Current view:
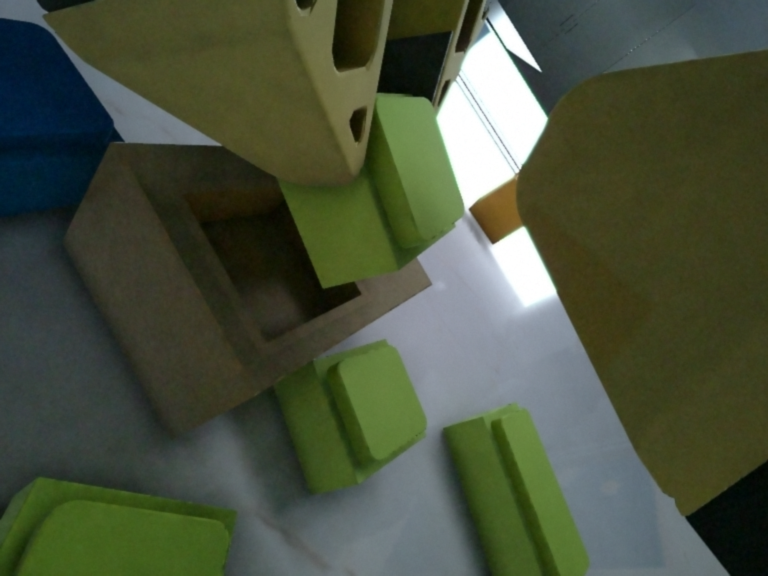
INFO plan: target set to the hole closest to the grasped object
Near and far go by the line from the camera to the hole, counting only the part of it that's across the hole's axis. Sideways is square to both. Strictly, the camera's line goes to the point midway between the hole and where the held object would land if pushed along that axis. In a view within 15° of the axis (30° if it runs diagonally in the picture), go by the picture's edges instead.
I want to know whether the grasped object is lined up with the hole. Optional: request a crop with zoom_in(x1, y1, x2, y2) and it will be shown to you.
zoom_in(90, 20, 550, 480)
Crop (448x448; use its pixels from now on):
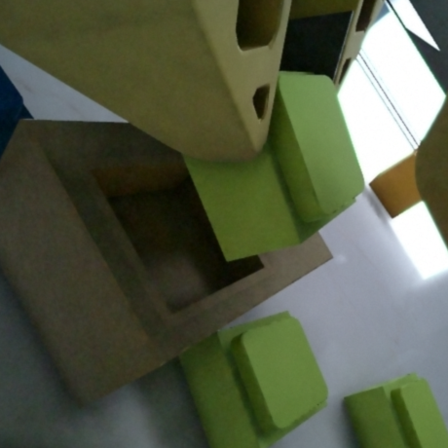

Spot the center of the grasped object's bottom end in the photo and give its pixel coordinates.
[240, 175]

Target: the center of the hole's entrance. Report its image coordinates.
[189, 225]

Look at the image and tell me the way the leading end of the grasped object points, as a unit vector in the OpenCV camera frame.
[-0.81, 0.17, 0.56]

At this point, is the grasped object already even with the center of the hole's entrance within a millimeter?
no

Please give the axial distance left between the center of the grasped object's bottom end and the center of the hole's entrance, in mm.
11.1

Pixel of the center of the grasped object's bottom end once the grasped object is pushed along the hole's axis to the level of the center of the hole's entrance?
[212, 199]

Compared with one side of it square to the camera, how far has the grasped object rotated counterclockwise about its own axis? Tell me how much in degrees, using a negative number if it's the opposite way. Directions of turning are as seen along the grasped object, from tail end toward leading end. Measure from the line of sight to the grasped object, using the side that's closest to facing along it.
-1

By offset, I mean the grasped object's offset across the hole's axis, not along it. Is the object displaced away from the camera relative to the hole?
Yes

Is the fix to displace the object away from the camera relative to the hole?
No

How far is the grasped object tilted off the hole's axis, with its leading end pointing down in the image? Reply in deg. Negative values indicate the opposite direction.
-15

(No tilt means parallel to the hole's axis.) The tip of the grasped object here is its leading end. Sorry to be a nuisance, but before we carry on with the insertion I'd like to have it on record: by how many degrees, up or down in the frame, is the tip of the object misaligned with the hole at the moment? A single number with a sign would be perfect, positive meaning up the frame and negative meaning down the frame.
+15°

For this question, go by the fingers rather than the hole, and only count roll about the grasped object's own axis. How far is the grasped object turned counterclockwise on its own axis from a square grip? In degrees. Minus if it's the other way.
-8

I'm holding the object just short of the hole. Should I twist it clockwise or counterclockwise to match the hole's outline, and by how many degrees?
Clockwise, 7 degrees.

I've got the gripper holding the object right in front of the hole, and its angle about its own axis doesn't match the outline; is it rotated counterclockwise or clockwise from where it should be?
It's rotated 7° counterclockwise from where it should be.
